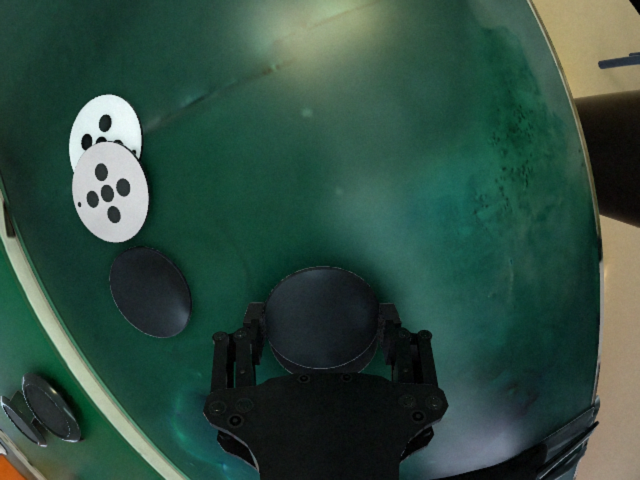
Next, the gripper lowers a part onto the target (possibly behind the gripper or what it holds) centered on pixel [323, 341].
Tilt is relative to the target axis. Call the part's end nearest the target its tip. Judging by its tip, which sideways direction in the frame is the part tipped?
Left
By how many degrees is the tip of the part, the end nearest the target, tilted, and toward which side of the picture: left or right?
5° to the left
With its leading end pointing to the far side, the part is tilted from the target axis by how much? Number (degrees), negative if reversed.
-1
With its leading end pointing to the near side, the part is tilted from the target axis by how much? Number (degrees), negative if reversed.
+1
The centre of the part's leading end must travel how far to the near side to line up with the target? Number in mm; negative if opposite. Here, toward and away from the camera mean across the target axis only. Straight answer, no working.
-17
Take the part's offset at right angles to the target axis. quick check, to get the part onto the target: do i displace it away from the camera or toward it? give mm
away from the camera, 17 mm
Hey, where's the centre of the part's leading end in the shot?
(322, 320)
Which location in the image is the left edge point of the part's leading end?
(263, 317)
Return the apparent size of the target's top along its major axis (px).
110 px
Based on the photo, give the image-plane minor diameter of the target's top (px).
90 px
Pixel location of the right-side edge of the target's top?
(378, 344)
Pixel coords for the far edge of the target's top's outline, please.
(320, 383)
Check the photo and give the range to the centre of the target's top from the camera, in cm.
18.6 cm
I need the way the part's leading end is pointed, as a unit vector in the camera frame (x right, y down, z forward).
[-0.04, -0.29, 0.96]
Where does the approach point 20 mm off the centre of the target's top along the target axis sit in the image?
(322, 362)
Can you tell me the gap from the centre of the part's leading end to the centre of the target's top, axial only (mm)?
4 mm
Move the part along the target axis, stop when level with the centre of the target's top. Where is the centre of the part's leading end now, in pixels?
(322, 316)
